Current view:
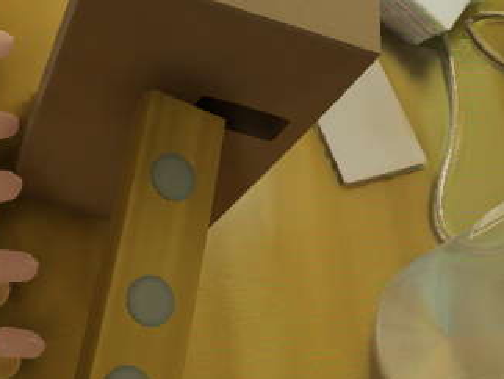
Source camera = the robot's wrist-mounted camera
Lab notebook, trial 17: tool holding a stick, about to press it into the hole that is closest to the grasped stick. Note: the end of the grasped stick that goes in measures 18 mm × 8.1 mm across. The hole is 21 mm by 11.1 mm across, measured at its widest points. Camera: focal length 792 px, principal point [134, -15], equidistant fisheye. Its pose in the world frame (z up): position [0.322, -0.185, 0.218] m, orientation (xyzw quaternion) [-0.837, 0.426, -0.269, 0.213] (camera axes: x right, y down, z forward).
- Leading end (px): [181, 109]
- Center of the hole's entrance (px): [238, 119]
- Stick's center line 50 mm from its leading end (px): [134, 345]
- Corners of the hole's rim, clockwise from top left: [202, 93], [292, 120], [271, 142], [185, 117]
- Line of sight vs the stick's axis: 62.6°
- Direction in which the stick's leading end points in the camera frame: [0.19, -0.79, 0.58]
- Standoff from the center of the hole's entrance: 5 mm
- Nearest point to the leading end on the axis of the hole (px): [236, 139]
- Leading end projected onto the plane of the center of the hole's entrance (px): [184, 88]

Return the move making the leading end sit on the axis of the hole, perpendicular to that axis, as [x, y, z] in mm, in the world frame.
[5.1, -13.6, -5.5]

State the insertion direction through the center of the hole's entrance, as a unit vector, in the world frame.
[0.94, 0.35, 0.00]

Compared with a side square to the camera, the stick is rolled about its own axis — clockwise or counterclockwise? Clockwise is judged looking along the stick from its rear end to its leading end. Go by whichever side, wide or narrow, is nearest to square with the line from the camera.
Clockwise

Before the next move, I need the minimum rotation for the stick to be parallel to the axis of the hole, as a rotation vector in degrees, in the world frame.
[-1, 4, 0]

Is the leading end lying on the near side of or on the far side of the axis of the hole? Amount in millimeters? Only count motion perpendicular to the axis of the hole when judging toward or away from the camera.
Near side, 9 mm

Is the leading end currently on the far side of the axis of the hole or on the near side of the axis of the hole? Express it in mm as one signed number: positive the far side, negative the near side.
-9

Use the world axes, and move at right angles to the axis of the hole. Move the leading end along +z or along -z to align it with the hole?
-z

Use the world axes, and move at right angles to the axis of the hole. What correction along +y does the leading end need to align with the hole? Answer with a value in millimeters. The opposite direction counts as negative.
-14

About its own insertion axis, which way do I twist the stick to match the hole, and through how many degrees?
Counterclockwise, through 12.3 degrees.

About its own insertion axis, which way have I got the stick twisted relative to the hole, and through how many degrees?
Clockwise, through 12.3 degrees.

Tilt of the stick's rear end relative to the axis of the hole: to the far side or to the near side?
Far side

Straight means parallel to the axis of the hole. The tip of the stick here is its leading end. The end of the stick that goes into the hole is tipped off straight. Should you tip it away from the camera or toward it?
away

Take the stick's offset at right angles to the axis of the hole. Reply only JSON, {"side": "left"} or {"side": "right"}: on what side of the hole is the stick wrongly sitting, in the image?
{"side": "left"}

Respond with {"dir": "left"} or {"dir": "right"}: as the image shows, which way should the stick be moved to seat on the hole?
{"dir": "right"}
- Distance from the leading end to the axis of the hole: 16 mm
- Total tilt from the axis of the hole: 4.2°
